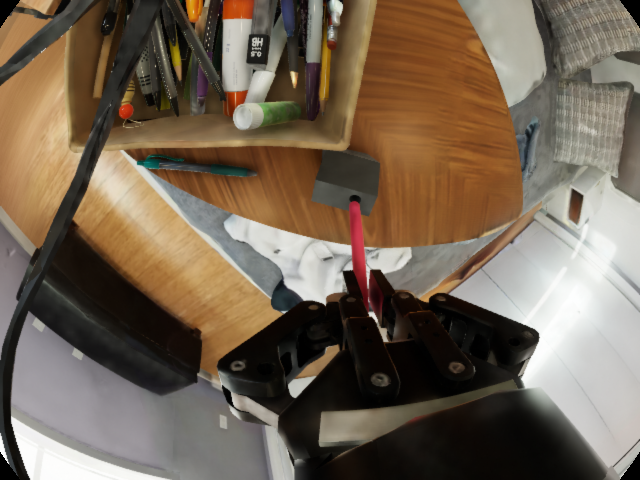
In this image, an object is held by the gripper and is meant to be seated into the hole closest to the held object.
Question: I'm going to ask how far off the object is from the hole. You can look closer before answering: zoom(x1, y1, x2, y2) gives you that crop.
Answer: zoom(300, 170, 400, 270)
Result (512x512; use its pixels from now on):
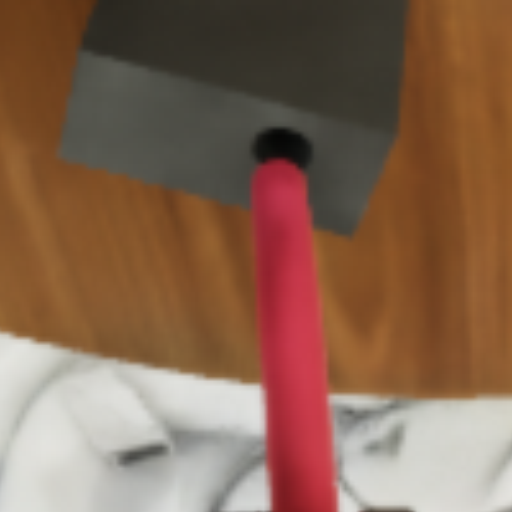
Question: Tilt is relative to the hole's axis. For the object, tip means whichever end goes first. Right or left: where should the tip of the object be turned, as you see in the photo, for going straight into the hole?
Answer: right
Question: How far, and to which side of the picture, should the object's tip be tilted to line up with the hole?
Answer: 11° to the right
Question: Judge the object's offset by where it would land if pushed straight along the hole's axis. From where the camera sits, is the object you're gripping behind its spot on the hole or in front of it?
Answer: In front
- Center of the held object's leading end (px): [276, 172]
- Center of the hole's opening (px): [282, 150]
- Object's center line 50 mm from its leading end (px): [297, 419]
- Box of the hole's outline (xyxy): [251, 127, 313, 173]
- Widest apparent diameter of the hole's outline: 62 px
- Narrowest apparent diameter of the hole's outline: 45 px
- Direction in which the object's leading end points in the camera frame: [0.03, -0.78, 0.63]
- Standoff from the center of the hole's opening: 9.1 mm
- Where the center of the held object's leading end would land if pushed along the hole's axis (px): [283, 136]
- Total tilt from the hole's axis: 11 degrees
